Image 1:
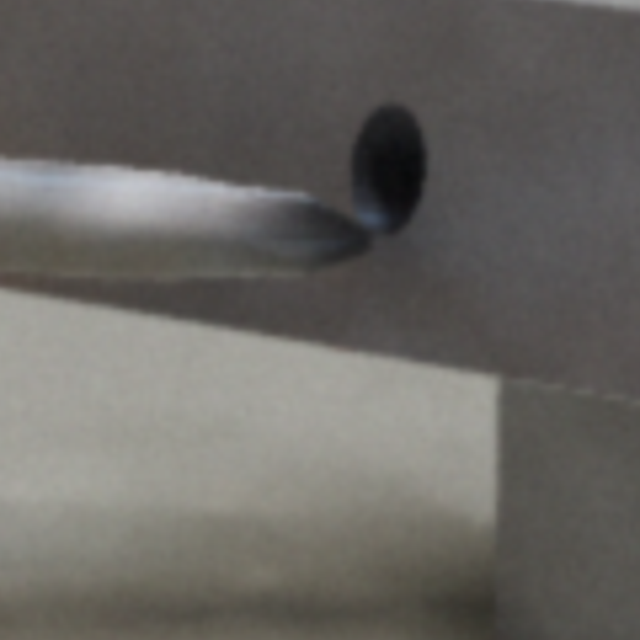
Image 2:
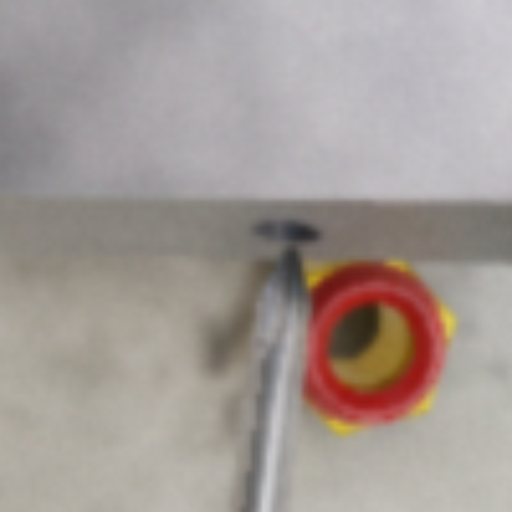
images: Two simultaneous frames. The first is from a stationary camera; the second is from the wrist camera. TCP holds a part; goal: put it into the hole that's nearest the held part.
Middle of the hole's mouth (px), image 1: (387, 170)
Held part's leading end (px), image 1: (369, 242)
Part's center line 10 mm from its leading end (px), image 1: (206, 229)
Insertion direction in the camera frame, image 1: [0.84, 0.09, 0.54]
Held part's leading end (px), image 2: (292, 247)
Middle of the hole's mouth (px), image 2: (286, 232)
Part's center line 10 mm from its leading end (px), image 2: (279, 345)
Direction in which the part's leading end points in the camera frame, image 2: [0.10, -0.90, 0.43]
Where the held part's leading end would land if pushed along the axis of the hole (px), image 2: (292, 243)
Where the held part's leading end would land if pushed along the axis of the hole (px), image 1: (376, 242)

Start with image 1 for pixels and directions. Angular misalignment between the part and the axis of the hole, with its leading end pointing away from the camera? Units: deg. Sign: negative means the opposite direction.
-2

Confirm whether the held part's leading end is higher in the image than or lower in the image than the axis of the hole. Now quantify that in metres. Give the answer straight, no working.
0.0038 m lower

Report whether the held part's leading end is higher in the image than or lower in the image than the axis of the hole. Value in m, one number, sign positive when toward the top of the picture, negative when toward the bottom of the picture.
-0.0038

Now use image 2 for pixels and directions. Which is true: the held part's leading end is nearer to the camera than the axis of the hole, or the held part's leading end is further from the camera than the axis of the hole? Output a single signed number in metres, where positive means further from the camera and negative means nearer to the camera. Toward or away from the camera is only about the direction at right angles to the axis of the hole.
0.0038
